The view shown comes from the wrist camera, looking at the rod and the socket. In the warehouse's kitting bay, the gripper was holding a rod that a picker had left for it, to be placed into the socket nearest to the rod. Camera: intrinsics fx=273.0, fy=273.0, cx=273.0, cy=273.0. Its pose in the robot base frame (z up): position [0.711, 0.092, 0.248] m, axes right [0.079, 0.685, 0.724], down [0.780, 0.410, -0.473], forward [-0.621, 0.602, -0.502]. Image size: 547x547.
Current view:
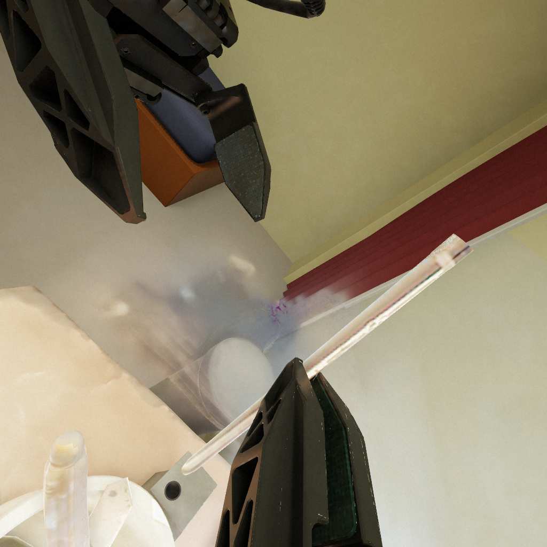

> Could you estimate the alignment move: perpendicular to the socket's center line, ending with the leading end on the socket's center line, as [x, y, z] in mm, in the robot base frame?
[-3.3, 4.6, -0.2]
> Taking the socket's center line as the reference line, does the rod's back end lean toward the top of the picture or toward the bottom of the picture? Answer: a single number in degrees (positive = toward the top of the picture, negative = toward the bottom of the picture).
-4
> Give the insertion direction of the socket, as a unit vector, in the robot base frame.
[0.35, 0.21, -0.92]
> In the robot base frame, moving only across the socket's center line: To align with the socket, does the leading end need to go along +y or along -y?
+y
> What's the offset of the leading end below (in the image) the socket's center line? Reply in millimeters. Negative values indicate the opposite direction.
4.7
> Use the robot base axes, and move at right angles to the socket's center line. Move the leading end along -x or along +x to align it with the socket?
-x
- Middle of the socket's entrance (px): [172, 490]
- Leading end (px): [185, 470]
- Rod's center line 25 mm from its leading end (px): [208, 450]
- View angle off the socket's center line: 28°
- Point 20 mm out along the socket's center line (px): [185, 473]
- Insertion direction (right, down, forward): [-0.50, 0.79, 0.37]
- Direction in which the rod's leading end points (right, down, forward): [-0.61, 0.68, 0.40]
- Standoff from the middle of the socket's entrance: 31.9 mm
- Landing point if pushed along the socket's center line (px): [165, 498]
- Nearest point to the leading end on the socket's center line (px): [193, 462]
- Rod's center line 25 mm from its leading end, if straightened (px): [203, 444]
